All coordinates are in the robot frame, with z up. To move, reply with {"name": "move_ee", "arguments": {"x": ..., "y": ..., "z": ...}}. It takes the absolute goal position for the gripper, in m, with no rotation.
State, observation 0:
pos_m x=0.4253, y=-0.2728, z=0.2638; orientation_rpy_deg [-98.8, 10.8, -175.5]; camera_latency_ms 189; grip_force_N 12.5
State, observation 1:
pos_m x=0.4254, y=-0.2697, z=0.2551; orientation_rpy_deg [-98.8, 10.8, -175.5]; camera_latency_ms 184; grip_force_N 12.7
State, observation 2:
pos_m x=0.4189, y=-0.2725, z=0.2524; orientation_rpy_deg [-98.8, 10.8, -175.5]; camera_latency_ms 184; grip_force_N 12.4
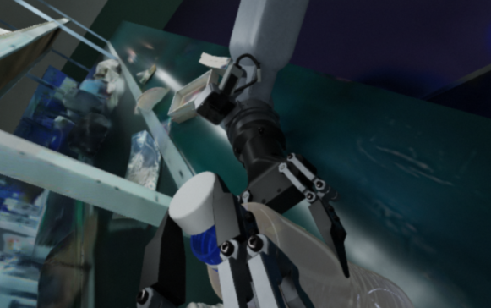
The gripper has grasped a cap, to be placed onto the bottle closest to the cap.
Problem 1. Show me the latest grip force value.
12.4 N
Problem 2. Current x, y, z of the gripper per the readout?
x=0.4189, y=-0.2725, z=0.2524
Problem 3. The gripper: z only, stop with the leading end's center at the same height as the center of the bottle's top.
{"name": "move_ee", "arguments": {"x": 0.4189, "y": -0.2725, "z": 0.2439}}
